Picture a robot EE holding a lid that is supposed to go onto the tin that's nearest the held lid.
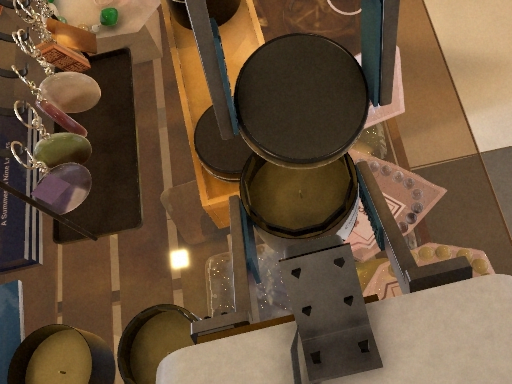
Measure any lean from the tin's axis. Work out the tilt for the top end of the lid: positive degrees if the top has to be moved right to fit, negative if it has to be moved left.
-6°
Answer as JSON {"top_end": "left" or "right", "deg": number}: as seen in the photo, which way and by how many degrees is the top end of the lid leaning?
{"top_end": "right", "deg": 6}
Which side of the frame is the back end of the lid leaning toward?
Right
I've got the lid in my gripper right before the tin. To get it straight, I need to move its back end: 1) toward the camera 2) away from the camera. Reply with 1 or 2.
2
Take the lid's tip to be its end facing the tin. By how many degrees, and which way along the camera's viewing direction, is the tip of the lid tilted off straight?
16° away from the camera
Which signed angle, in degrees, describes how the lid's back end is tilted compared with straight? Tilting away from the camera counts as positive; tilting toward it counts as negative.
-16°
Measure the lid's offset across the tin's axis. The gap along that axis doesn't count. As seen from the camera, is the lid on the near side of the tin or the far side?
far
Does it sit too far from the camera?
Yes.
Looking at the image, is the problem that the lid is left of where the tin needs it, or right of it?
It's right of it.
